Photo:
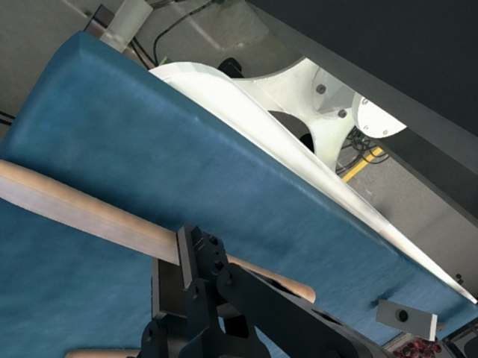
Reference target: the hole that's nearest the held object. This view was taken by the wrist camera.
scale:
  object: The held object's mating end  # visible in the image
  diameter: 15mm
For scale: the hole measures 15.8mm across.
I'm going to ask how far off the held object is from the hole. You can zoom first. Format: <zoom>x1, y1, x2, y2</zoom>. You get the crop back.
<zoom>290, 208, 440, 358</zoom>
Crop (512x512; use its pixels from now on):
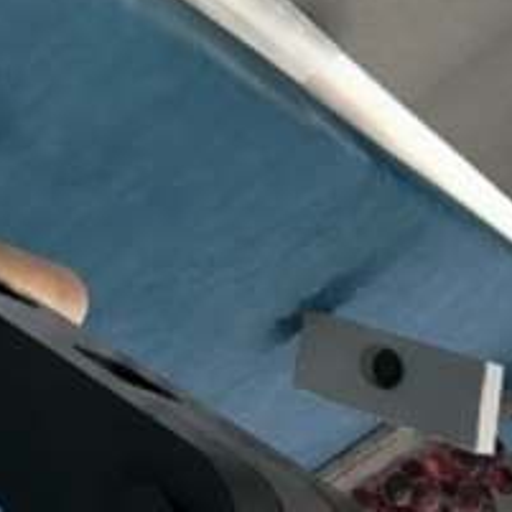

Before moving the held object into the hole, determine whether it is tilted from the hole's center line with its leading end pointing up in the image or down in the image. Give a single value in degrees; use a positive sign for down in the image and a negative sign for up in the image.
6

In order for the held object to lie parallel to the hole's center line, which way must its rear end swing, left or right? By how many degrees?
right, 5°

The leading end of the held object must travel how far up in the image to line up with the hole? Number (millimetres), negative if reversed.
4.4
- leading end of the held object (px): [66, 304]
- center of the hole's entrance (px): [380, 366]
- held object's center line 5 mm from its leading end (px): [53, 299]
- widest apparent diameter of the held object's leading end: 59 px
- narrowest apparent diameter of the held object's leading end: 47 px
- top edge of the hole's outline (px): [375, 343]
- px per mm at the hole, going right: 2.9
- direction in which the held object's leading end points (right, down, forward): [0.70, 0.44, 0.56]
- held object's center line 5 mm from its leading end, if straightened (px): [55, 301]
